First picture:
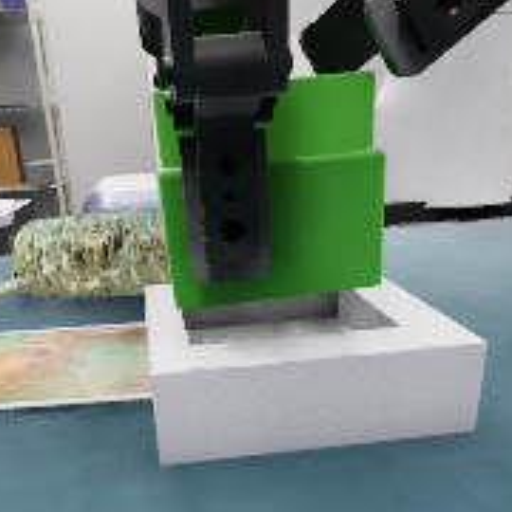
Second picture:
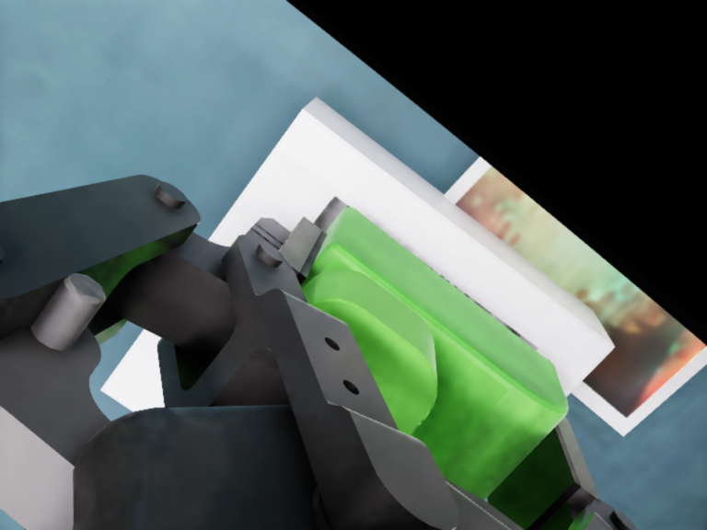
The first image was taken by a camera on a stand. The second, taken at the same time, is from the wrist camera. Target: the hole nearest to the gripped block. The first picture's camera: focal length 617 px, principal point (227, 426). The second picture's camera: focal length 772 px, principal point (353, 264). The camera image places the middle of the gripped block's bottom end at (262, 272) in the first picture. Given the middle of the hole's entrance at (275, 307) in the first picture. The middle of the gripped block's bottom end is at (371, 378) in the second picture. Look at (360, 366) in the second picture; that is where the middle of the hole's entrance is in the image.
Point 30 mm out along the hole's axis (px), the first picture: (274, 217)
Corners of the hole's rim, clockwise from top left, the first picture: (175, 292), (339, 278), (402, 326), (189, 346)
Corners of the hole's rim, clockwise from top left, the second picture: (334, 195), (539, 348), (383, 516), (190, 383)
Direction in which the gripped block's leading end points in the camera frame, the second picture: [0.07, -0.26, 0.96]
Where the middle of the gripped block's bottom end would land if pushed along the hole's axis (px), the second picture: (373, 357)
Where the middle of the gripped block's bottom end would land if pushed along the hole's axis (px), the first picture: (263, 307)

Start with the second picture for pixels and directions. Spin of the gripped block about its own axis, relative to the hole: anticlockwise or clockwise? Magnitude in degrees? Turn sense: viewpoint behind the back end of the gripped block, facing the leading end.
1° clockwise

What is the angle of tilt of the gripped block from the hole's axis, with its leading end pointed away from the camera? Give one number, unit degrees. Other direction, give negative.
3

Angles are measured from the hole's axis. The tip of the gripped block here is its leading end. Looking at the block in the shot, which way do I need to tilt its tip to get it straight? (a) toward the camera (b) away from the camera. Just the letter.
a

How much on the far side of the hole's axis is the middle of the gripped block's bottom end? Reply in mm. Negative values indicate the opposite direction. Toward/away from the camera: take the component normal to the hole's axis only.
-3.0

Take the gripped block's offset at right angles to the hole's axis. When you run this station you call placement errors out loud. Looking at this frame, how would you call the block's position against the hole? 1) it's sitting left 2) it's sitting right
2

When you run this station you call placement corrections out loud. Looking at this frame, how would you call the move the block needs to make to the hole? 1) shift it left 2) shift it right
1

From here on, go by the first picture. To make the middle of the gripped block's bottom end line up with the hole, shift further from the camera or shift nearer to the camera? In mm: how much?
0.3 mm nearer

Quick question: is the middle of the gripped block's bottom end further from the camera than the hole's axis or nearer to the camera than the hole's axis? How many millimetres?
0.3 mm further
